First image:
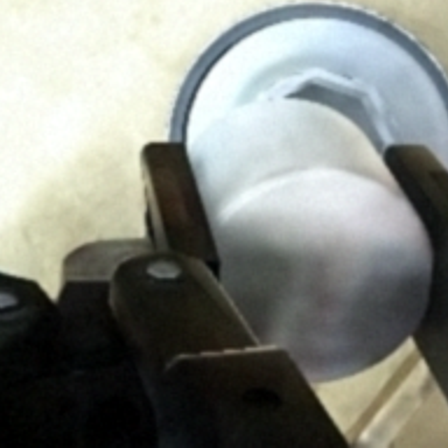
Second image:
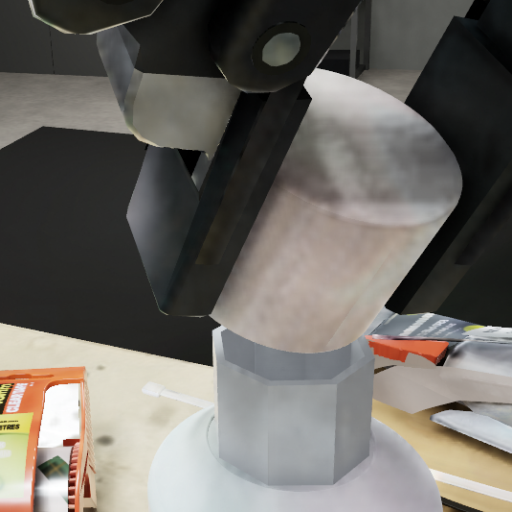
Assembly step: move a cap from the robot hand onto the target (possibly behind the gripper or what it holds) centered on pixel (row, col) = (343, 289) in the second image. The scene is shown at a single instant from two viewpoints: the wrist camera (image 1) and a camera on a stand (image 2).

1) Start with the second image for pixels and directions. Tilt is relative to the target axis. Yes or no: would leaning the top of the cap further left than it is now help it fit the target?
yes
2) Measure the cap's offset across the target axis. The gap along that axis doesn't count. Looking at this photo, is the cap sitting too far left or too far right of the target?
It's sitting too far left.
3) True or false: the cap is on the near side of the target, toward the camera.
True
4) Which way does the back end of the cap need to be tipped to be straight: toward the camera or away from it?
The back end needs to be tipped away from the camera.
